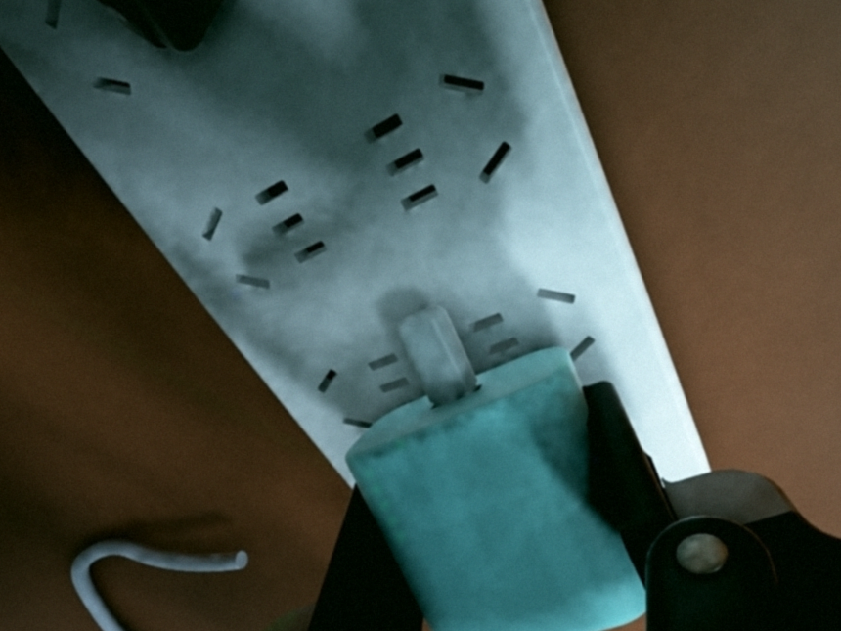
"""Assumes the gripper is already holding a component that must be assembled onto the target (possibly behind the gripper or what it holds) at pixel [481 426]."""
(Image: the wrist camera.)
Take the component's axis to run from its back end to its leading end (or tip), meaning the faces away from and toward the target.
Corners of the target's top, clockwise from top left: (188, 298), (571, 99), (732, 536), (435, 592)

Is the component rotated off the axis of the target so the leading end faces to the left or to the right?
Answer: Right

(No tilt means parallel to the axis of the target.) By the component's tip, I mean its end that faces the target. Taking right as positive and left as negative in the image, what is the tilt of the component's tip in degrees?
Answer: 3°
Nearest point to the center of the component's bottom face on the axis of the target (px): (475, 462)
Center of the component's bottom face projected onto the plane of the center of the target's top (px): (512, 430)
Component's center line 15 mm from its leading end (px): (503, 499)

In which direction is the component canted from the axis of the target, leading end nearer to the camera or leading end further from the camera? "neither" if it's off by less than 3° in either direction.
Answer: Further

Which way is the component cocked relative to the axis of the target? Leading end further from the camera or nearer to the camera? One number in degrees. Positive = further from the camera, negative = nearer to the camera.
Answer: 21
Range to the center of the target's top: 12.5 cm
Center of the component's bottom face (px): (509, 466)
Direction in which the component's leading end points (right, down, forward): [0.16, -0.22, 0.96]
